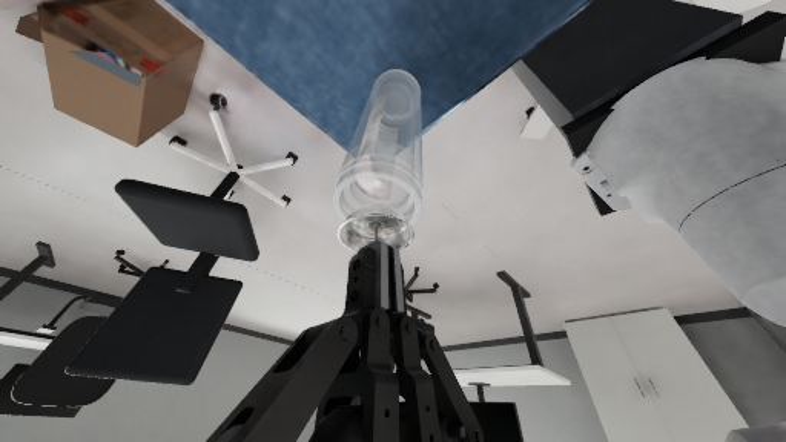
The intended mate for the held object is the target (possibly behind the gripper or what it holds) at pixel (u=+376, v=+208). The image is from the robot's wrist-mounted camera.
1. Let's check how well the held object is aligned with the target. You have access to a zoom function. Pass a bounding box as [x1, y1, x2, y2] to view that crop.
[290, 110, 460, 280]
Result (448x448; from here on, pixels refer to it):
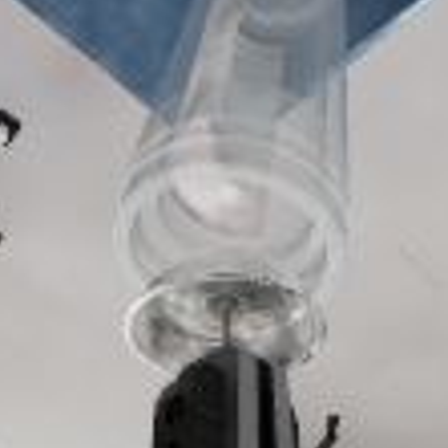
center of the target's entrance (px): [228, 259]
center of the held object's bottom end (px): [226, 286]
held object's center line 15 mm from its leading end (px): [226, 337]
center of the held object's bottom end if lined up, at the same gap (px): [223, 293]
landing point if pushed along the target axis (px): [231, 251]
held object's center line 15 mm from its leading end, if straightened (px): [219, 334]
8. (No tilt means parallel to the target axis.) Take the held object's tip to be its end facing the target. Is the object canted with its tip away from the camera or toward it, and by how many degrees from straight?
Tip toward the camera, 4°
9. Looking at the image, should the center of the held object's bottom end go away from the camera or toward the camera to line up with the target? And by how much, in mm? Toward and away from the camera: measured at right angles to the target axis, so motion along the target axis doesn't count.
away, 3 mm
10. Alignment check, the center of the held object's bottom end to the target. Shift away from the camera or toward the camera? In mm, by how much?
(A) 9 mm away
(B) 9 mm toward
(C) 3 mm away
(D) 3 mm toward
C
